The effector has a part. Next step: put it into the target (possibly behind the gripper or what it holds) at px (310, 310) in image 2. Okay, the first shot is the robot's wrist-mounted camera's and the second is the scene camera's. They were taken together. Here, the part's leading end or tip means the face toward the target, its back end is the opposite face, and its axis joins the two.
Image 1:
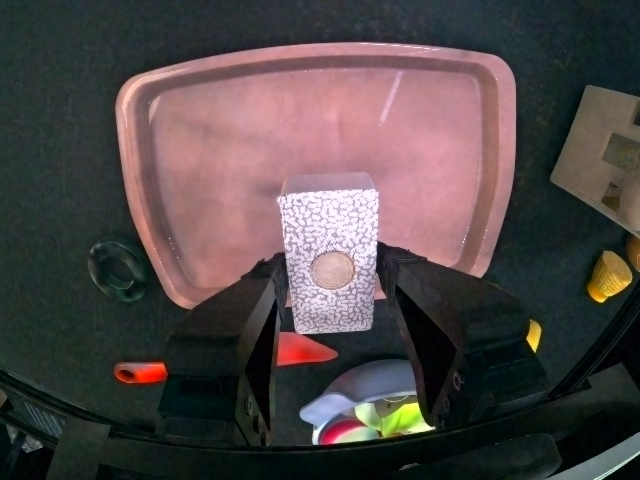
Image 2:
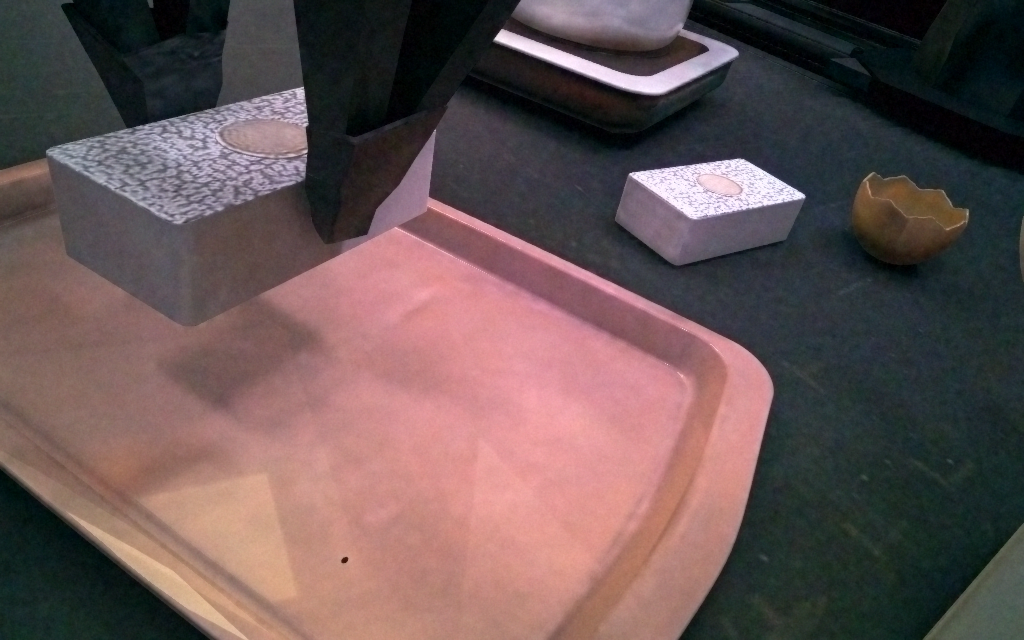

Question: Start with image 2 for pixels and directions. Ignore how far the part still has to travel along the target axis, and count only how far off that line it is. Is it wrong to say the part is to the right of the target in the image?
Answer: Yes

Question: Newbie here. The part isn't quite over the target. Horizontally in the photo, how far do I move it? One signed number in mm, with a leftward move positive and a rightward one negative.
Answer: -9.7 mm

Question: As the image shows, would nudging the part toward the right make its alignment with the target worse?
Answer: No

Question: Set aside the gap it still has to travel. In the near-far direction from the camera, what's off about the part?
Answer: It's too near the camera.
